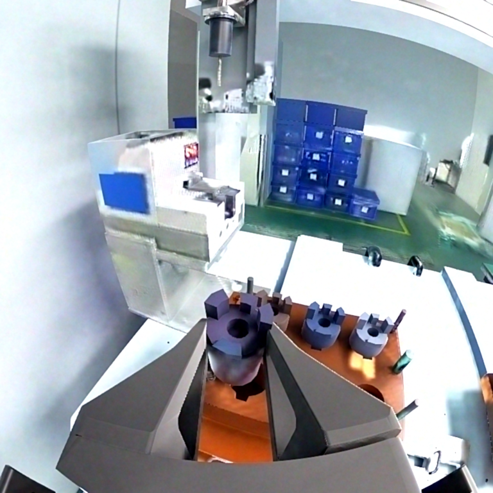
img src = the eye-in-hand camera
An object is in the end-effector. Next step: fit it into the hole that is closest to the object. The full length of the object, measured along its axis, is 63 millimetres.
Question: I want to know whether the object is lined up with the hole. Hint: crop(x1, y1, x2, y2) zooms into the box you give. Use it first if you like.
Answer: crop(160, 230, 350, 420)
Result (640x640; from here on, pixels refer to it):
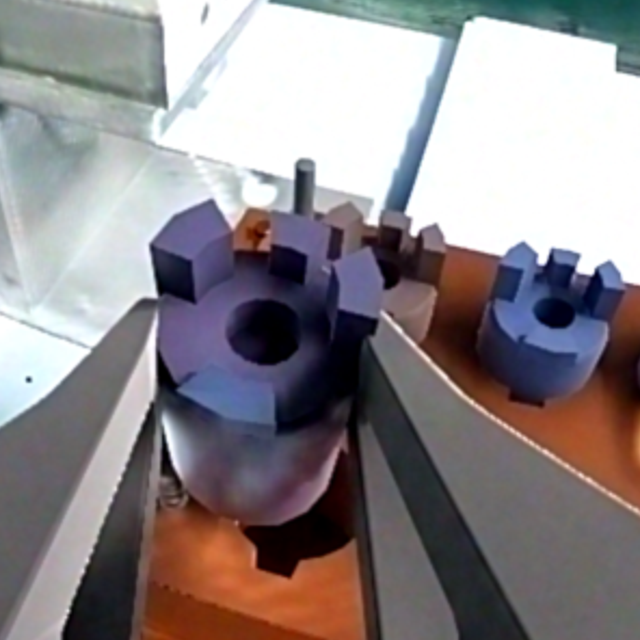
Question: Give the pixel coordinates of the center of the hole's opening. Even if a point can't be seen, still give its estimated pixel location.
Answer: [297, 504]
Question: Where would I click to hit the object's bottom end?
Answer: [253, 453]
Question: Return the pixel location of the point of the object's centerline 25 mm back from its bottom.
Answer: [255, 404]
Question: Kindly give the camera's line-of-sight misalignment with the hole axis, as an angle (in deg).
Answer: 27
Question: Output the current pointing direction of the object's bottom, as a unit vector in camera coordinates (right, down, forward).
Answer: [-0.05, 0.72, 0.69]
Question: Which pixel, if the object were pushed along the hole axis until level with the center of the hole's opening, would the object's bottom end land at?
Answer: [253, 503]
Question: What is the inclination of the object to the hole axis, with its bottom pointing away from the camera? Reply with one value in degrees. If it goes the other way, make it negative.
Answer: 11
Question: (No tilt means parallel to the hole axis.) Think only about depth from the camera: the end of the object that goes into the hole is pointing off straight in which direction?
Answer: Away from the camera
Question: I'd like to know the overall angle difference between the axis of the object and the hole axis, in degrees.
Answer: 12
